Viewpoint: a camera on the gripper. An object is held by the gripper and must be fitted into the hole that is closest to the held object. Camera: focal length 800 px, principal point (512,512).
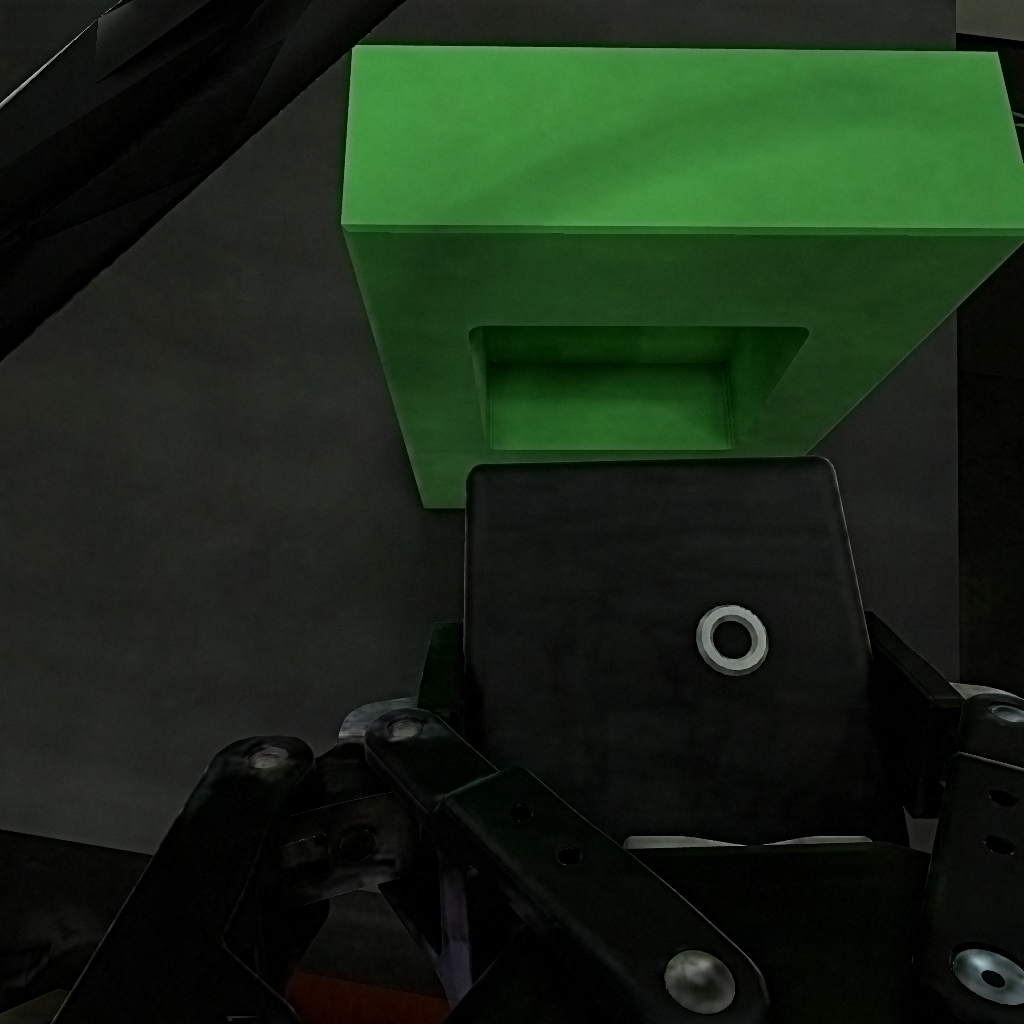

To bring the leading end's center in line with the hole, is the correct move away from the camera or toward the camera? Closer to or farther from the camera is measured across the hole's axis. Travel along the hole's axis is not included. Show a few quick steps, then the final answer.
Leading end at (634,525), hole at (623,398)
Gap along the axis ≈ 35.9 mm
Pushed straight in, it lands at (627,388)
Its miss has a component of 10.0 px toward the camera
Scale that way ≈ 1.67 px/mm
Offset = 10.0 / 1.67 = 6.0 mm
=> Away
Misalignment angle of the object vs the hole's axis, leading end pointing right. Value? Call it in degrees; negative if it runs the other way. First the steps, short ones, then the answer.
Leading end at (634,525)
50 mm back along its center line: (655,740)
If it were straight, that would be at (646,743)
The difference has a component of 9.1 px right
At about 4.68 px/mm, that's 9.1 / 4.68 = 1.9 mm
Its back end leans asin(1.9 / 50) = 2° that way, so its leading end points left
=> -2
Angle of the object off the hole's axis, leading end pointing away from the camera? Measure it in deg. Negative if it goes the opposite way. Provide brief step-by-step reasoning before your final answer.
If it were straight, the object would be seen about 74° from end-on
It's seen about 67° from end-on
Its back end leans 74 - 67 = 7° toward the camera, so its leading end points away from the camera
=> 7
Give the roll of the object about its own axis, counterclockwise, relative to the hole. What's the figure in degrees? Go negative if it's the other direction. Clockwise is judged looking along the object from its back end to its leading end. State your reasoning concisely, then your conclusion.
Across its leading end, its midline runs from (478,528) to (789,521)
Matched to the hole, that would run from (478,527) to (788,522)
So it's rolled about 1° counterclockwise
=> 1
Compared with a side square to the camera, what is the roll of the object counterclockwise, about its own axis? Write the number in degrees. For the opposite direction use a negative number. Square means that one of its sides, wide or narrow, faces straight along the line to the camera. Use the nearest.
-10
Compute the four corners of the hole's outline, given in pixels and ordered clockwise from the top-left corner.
(469,325), (827,326), (732,449), (477,449)
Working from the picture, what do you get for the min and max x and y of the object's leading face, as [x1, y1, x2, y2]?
[471, 449, 844, 578]
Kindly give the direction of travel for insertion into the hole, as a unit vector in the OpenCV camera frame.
[-0.01, -0.96, 0.29]
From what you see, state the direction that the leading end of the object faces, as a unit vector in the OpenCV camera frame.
[-0.02, -0.91, 0.42]
